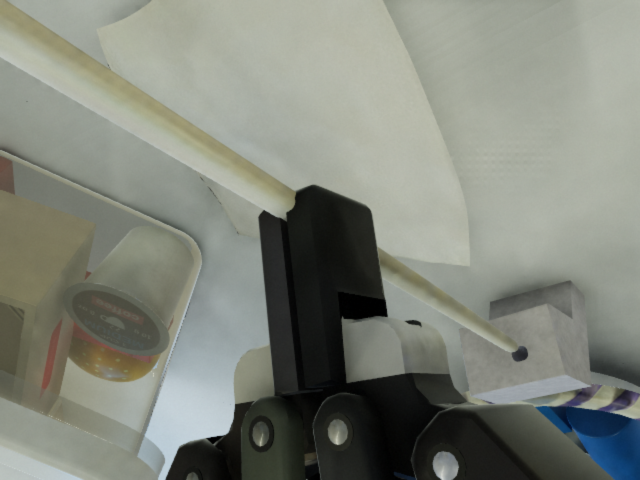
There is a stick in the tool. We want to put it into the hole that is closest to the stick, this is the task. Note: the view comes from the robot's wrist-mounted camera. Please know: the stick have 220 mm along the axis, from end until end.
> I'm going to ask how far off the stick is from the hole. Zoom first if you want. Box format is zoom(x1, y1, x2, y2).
zoom(450, 310, 560, 420)
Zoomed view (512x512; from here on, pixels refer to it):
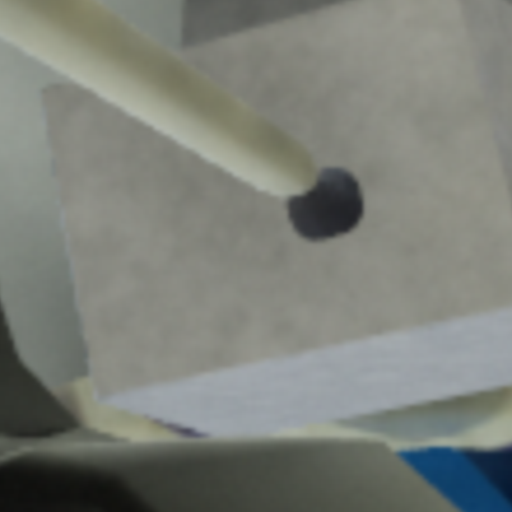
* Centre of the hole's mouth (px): [324, 203]
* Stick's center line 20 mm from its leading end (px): [182, 103]
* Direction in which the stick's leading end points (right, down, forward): [0.62, 0.37, 0.70]
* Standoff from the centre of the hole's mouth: 12 mm
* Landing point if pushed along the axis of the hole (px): [363, 206]
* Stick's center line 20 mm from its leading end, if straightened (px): [170, 117]
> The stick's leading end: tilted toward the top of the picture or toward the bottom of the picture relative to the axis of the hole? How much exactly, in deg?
3° down
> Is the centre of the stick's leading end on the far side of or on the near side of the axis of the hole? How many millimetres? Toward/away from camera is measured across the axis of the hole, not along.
3 mm to the near side
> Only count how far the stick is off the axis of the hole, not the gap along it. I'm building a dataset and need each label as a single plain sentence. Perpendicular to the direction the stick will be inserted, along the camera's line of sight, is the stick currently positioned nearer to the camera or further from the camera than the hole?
It is positioned nearer to the camera.
